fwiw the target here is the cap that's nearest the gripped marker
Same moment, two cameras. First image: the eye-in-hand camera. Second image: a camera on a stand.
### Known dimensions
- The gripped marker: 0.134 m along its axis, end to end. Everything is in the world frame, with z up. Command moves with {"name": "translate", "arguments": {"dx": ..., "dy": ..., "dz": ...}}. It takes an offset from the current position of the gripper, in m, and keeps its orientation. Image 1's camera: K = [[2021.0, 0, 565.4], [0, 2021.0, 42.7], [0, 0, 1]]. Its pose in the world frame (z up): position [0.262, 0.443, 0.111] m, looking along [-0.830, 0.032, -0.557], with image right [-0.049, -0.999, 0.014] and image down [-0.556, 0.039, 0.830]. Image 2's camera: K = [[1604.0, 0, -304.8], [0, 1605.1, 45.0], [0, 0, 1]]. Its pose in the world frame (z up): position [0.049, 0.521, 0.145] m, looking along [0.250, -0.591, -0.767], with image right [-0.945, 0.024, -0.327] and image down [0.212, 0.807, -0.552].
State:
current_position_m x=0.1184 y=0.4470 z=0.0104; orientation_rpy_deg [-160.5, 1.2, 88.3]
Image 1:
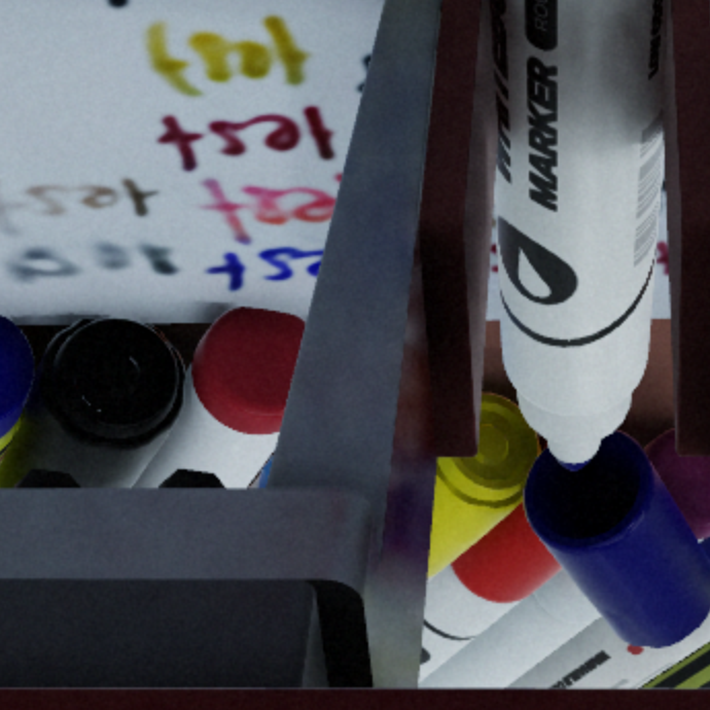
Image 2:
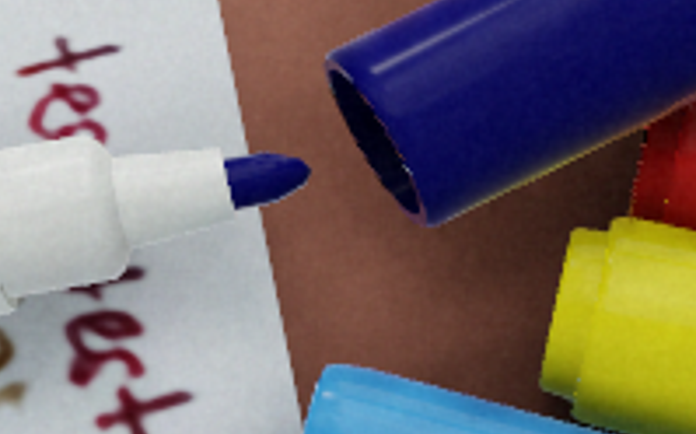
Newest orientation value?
[-160.5, 1.2, 88.3]
